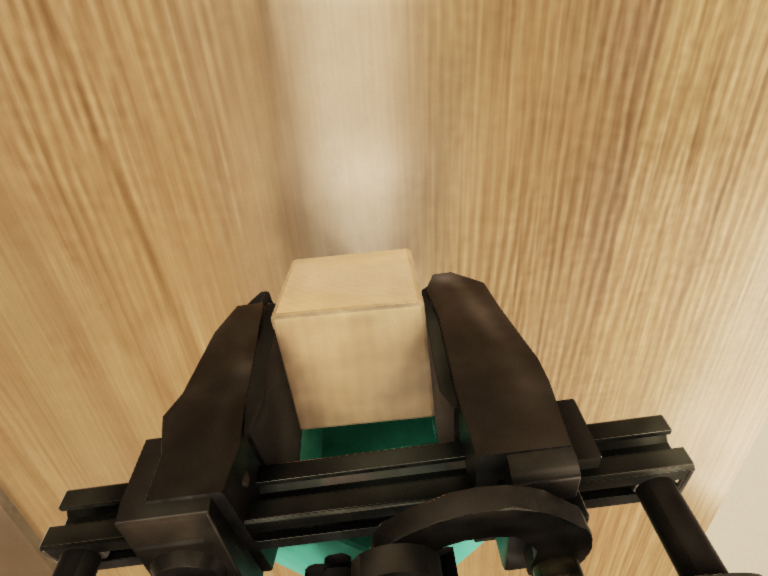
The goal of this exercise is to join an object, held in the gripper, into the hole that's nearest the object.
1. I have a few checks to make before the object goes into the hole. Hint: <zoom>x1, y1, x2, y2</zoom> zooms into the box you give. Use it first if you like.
<zoom>220, 160, 560, 500</zoom>
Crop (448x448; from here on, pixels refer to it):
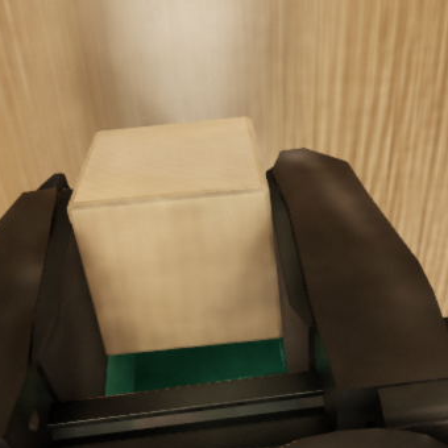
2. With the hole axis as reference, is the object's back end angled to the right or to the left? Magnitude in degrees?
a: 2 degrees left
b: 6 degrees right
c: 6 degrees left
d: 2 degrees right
b
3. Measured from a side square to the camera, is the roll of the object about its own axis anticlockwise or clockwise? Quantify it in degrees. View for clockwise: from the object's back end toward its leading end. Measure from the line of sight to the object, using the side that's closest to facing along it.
Clockwise, 6 degrees
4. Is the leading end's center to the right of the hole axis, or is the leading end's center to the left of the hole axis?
Right
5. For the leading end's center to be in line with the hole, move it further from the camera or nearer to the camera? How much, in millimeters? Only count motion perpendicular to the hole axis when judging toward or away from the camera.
Nearer, 1.3 mm
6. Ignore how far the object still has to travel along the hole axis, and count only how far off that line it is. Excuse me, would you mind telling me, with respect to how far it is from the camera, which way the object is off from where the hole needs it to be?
Too far from the camera
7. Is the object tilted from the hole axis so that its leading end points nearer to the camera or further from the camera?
Nearer
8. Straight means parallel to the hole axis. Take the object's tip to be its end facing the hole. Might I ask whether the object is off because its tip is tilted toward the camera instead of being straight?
Yes
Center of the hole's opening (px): (190, 320)
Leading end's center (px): (194, 296)
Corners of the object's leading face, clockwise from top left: (123, 262), (267, 247), (284, 340), (102, 358)
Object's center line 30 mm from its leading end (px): (172, 152)
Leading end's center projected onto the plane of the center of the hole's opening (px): (199, 312)
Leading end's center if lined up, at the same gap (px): (185, 304)
